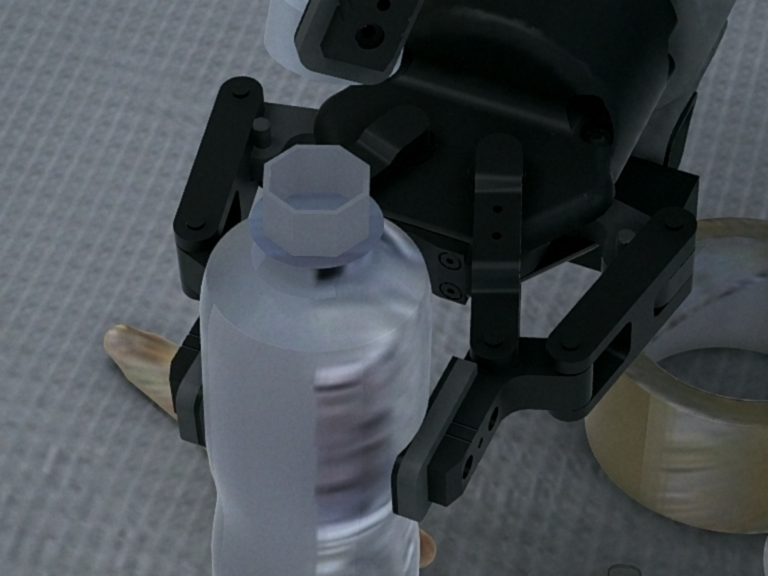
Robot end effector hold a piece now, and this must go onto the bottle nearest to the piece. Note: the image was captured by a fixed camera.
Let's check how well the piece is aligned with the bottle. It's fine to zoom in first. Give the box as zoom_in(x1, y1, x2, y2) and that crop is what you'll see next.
zoom_in(80, 0, 460, 380)
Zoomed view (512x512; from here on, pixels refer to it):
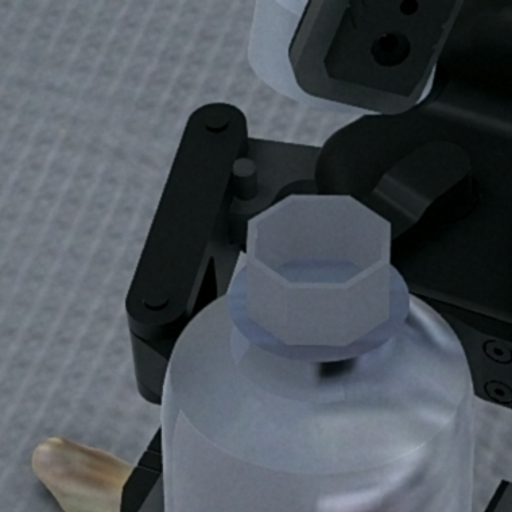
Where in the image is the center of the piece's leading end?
[340, 66]
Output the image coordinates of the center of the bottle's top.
[318, 240]
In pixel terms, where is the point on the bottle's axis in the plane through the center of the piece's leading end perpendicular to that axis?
[319, 118]
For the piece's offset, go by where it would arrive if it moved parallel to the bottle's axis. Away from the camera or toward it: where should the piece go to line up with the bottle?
Toward it
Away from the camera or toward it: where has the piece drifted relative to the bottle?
Away from it
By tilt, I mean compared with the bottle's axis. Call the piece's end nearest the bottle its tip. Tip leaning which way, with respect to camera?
Toward the camera.
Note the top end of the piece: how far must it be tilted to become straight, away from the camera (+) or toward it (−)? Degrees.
-9°
